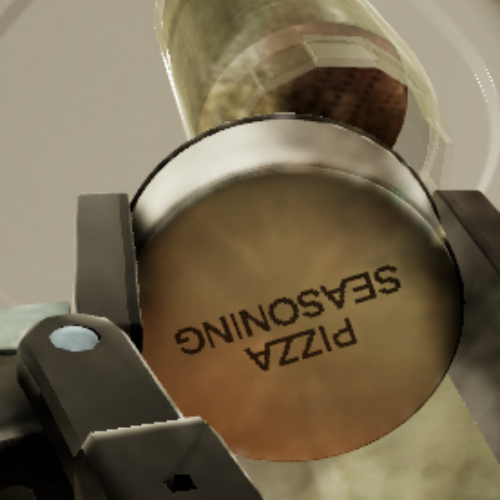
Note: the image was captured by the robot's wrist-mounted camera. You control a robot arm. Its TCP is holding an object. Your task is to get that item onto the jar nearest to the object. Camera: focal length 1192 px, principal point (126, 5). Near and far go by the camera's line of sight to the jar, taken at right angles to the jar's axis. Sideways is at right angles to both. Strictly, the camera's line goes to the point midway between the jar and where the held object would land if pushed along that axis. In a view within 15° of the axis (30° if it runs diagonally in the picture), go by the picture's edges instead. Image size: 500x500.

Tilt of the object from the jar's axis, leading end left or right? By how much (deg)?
Right, 4°
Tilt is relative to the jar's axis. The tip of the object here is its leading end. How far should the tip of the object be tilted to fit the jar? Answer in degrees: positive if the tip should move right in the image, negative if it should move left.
-4°
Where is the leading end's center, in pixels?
(279, 262)
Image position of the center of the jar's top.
(335, 170)
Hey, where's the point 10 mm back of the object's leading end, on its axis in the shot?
(288, 301)
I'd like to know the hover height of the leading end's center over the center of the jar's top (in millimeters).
22.5 mm
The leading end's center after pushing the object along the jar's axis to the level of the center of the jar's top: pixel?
(251, 189)
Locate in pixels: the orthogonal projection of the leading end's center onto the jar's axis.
(374, 240)
